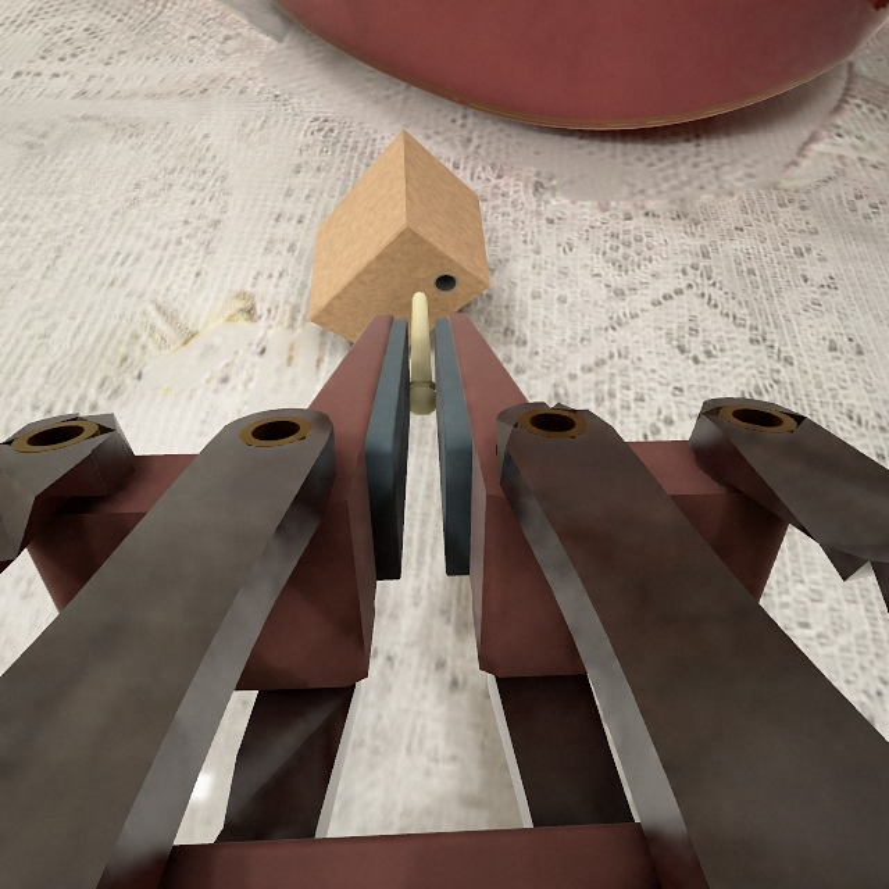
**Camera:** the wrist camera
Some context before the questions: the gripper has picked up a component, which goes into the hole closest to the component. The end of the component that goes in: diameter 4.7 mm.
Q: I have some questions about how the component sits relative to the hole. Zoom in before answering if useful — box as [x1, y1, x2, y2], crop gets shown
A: [270, 160, 560, 450]
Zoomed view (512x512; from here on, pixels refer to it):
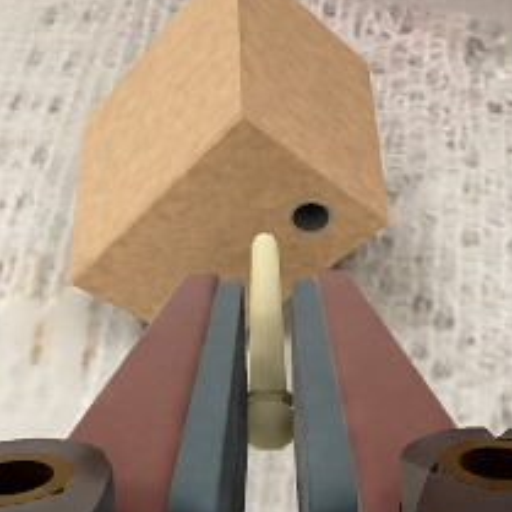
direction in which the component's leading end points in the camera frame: [-0.03, -0.97, 0.23]

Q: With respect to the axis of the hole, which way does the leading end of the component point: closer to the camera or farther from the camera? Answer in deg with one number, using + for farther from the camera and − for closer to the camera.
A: -13.3

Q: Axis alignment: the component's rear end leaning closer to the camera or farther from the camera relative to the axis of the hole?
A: farther
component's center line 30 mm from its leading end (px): x=269, y=449

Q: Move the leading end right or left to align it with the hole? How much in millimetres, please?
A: right, 6.9 mm

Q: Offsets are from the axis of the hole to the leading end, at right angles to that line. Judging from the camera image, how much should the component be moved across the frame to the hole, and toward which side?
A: 6.9 mm toward the right
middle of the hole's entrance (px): x=310, y=217
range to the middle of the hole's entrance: 14.3 cm
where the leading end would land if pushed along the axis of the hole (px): x=260, y=156
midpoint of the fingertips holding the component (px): x=269, y=362

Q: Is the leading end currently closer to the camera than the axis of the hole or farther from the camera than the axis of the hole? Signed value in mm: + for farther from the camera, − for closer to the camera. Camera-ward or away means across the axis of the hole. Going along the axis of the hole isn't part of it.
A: -12.4
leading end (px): x=264, y=238
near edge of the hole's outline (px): x=310, y=203
